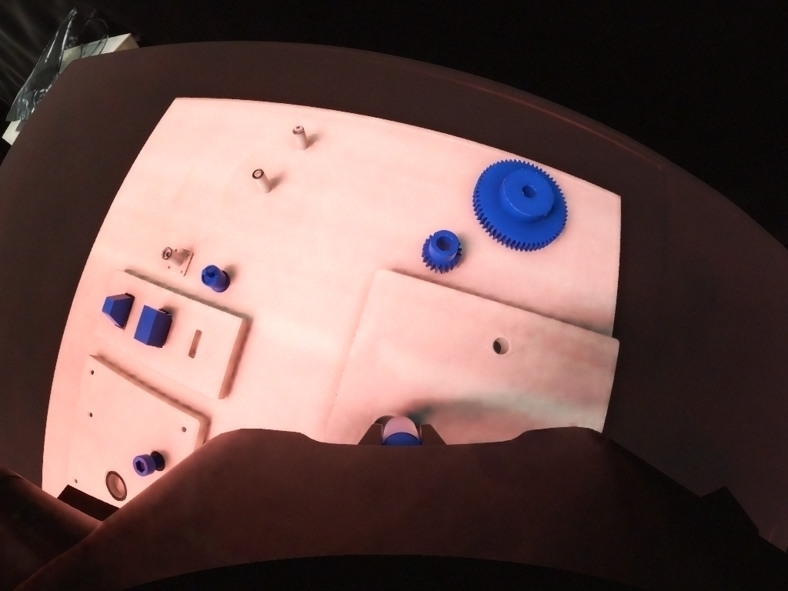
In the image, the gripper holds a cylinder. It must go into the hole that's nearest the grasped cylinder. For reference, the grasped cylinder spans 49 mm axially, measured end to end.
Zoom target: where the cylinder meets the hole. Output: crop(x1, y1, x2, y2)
crop(350, 370, 450, 470)
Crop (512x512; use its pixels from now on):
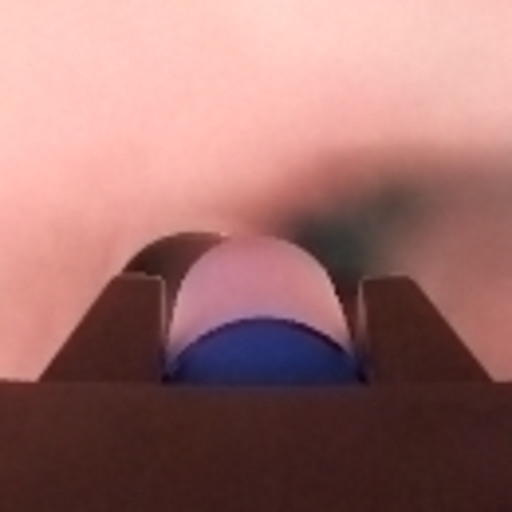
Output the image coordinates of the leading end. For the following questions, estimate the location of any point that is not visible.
[256, 313]
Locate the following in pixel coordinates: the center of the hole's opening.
[196, 316]
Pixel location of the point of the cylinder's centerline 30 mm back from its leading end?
[260, 372]
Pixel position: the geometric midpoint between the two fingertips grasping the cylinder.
[244, 325]
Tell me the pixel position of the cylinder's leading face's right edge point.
[337, 312]
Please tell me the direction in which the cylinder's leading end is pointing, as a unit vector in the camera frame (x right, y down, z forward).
[0.01, 0.22, 0.97]
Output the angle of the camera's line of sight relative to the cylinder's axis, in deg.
9°
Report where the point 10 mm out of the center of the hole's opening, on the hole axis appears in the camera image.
[195, 333]
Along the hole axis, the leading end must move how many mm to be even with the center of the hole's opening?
Unclear when looking along the axis: roughly 0 to 17 mm. A side view would help.
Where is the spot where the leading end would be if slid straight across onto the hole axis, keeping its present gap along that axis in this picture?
[196, 319]
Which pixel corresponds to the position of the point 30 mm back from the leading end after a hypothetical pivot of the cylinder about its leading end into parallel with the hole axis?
[264, 370]
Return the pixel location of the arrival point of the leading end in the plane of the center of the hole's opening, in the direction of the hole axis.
[256, 311]
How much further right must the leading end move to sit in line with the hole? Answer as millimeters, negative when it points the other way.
-5.8
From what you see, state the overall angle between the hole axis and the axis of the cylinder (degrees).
1°
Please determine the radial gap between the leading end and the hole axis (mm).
5.8 mm
